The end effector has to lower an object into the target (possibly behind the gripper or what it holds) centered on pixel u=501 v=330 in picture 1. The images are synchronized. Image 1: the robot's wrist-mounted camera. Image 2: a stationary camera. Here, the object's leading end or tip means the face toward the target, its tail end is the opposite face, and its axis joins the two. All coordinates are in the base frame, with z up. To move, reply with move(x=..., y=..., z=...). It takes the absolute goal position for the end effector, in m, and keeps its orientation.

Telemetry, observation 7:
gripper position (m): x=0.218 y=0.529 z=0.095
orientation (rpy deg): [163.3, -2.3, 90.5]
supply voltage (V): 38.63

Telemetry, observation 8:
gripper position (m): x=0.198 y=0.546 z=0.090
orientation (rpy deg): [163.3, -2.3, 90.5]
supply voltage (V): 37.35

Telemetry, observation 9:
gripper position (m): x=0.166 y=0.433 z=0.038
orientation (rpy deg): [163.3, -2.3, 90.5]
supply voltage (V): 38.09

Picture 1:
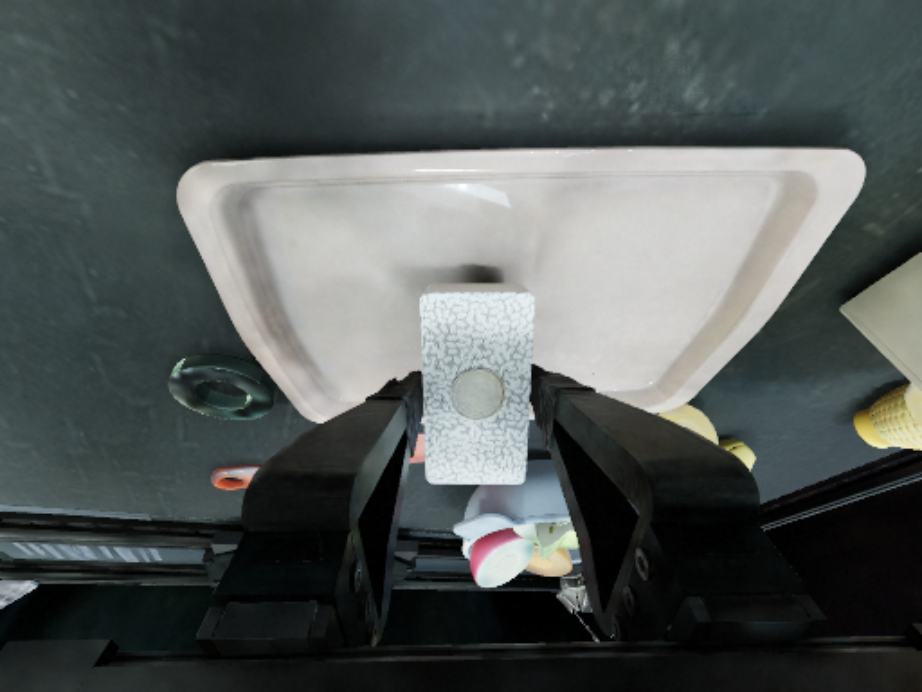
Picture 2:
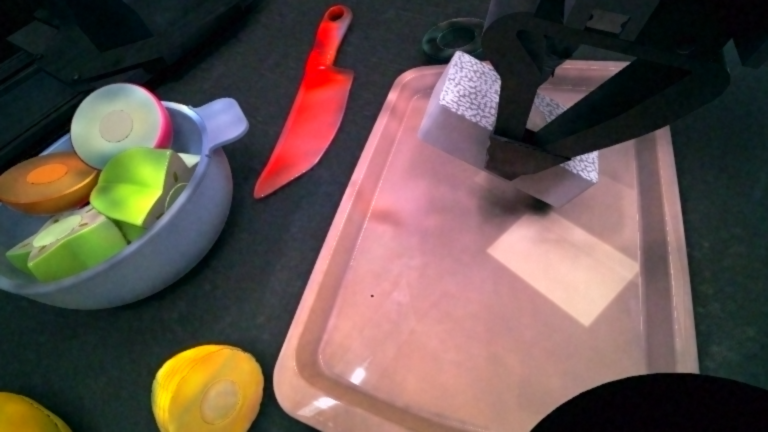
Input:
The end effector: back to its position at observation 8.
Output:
move(x=0.198, y=0.546, z=0.090)
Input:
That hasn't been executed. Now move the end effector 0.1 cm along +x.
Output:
move(x=0.167, y=0.433, z=0.038)
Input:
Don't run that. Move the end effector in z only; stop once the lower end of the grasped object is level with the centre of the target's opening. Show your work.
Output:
Now at x=0.166 y=0.433 z=0.038
Move by x=0.000 y=0.000 z=-0.024
x: 0.166 + 0.000 = 0.166
y: 0.433 + 0.000 = 0.433
z: 0.038 - 0.024 = 0.014
So: move(x=0.166, y=0.433, z=0.014)
